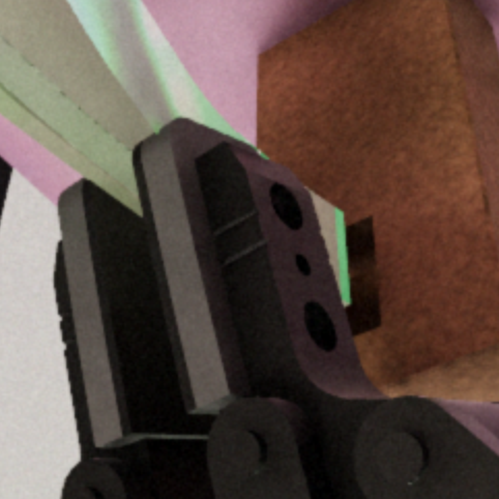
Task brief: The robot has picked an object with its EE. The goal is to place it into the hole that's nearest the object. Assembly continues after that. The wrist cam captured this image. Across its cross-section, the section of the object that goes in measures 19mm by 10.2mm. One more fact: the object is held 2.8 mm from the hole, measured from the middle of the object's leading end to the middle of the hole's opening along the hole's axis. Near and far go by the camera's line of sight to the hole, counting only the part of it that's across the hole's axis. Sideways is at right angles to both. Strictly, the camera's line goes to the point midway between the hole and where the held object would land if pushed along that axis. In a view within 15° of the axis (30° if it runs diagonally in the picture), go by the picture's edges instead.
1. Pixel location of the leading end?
[323, 268]
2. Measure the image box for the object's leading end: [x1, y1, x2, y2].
[297, 212, 351, 327]
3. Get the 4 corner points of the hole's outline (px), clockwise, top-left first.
[308, 244], [372, 214], [381, 325], [311, 353]
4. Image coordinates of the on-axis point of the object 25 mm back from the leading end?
[222, 187]
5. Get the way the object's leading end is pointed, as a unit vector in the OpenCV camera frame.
[0.60, 0.51, 0.62]
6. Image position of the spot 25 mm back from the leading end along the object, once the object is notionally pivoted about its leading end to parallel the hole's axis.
[224, 188]
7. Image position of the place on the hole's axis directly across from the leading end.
[332, 274]
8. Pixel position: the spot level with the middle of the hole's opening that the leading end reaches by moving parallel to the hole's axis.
[332, 276]
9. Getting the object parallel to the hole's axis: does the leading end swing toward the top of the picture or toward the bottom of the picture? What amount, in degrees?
0°
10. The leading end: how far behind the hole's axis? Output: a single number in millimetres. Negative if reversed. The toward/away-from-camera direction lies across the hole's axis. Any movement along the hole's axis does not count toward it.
2.8
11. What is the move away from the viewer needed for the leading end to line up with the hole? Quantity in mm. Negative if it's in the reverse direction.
-2.8
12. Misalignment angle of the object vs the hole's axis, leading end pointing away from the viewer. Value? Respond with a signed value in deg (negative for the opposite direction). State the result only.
-1
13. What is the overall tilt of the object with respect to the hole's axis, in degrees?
1
